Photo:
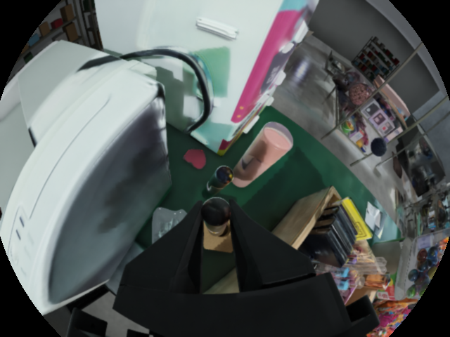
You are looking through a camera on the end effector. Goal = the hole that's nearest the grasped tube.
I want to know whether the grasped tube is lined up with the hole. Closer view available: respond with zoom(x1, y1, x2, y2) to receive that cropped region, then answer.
zoom(170, 170, 270, 270)
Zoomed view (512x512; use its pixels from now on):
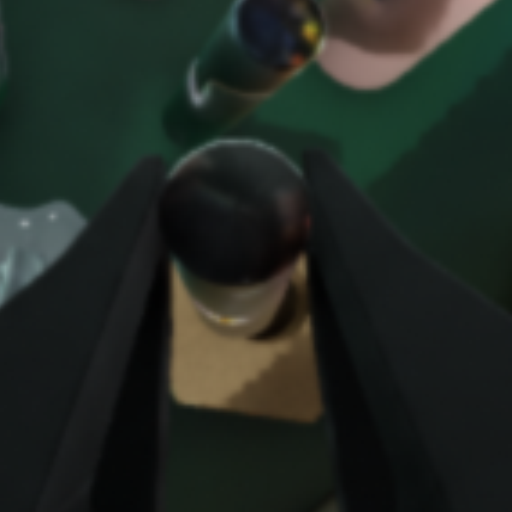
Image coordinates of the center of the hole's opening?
x=267, y=299
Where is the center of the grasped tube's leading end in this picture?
x=236, y=298
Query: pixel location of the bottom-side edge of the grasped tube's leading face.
x=235, y=339
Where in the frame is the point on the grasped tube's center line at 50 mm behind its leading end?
x=235, y=267
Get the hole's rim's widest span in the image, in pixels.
89 px
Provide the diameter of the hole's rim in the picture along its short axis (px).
87 px
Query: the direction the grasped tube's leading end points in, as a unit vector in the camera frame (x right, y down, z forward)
[-0.05, 0.47, 0.88]
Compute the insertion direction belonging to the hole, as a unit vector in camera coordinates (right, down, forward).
[-0.21, 0.37, 0.91]
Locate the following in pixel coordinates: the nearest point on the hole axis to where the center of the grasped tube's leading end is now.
x=284, y=298
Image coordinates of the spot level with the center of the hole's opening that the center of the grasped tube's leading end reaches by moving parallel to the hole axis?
x=223, y=299
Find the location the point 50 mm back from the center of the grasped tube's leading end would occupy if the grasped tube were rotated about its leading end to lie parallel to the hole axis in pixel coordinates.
x=278, y=295
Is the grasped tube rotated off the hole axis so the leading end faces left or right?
right
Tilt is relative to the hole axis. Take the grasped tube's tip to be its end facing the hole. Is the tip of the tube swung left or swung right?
It's swung right.
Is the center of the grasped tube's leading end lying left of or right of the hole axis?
left
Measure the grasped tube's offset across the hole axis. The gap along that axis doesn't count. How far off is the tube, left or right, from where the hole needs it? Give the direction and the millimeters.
12 mm left
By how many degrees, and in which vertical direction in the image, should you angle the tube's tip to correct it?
5.9° up
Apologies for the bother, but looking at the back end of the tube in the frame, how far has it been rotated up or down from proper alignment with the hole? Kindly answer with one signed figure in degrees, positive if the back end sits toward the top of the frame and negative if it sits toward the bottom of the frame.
+5.9°
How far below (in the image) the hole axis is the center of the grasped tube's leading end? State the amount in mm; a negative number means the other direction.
0
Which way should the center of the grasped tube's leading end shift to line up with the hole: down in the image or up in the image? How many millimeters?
0 mm
